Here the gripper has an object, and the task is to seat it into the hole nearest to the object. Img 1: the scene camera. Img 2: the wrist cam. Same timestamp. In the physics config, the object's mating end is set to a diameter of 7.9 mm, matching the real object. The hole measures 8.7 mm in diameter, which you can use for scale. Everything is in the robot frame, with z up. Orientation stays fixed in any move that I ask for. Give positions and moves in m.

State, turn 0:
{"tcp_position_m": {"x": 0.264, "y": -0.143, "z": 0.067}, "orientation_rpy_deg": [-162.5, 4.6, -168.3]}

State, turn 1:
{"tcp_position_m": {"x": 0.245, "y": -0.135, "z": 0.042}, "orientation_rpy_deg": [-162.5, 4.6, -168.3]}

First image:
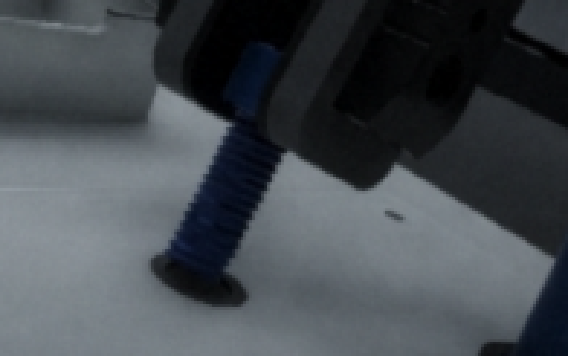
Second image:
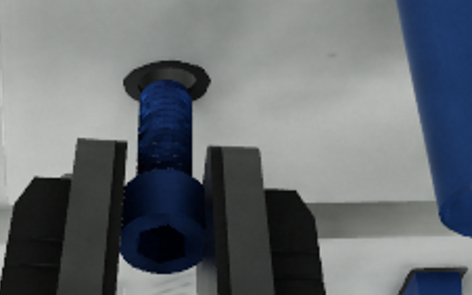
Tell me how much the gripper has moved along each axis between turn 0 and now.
{"x": -0.019, "y": 0.008, "z": -0.025}

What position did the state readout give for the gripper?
{"x": 0.245, "y": -0.135, "z": 0.042}

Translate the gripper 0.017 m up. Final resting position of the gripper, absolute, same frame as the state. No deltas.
{"x": 0.245, "y": -0.135, "z": 0.059}
